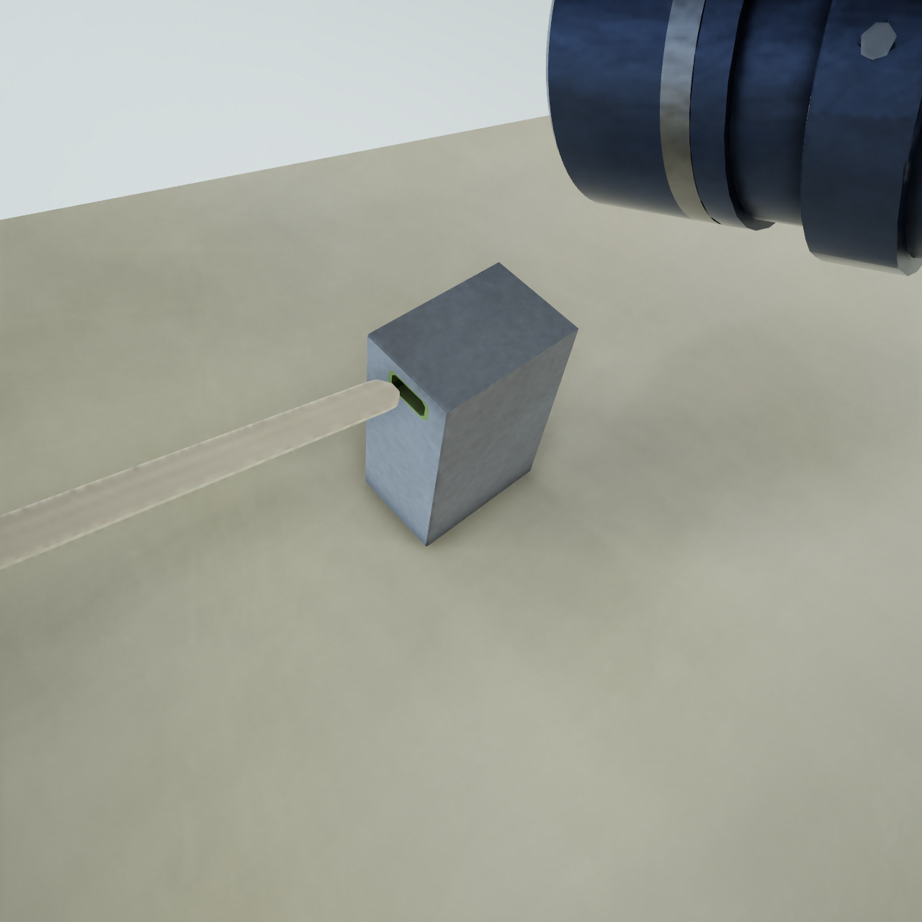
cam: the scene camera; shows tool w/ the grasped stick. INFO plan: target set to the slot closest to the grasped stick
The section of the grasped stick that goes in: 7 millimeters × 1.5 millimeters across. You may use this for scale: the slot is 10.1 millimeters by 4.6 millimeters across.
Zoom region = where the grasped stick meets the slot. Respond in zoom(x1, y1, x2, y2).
zoom(280, 300, 510, 530)
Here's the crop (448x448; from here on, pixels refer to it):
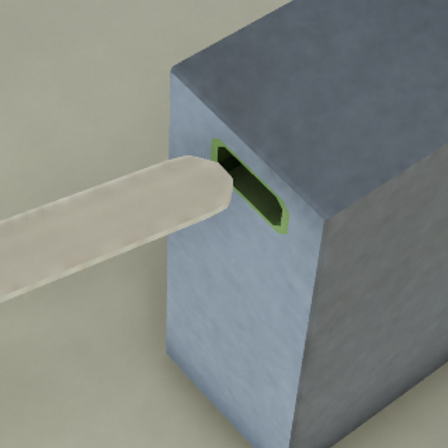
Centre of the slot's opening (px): (249,186)
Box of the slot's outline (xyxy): [217, 146, 282, 225]
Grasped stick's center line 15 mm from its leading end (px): (101,221)
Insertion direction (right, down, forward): [0.74, -0.51, 0.44]
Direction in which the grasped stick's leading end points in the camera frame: [0.67, -0.34, 0.66]
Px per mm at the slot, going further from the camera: 4.2
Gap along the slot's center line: 4 mm
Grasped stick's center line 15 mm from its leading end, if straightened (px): (95,251)
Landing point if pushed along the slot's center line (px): (257,154)
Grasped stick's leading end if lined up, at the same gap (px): (215,206)
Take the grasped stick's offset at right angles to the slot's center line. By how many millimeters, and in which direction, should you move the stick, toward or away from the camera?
5 mm away from the camera
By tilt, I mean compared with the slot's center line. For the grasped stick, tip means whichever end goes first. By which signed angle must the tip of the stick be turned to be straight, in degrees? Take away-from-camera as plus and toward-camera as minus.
-15°
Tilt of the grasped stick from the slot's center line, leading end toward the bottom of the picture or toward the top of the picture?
Down
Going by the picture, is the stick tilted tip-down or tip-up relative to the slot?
tip-down
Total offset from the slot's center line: 6 mm
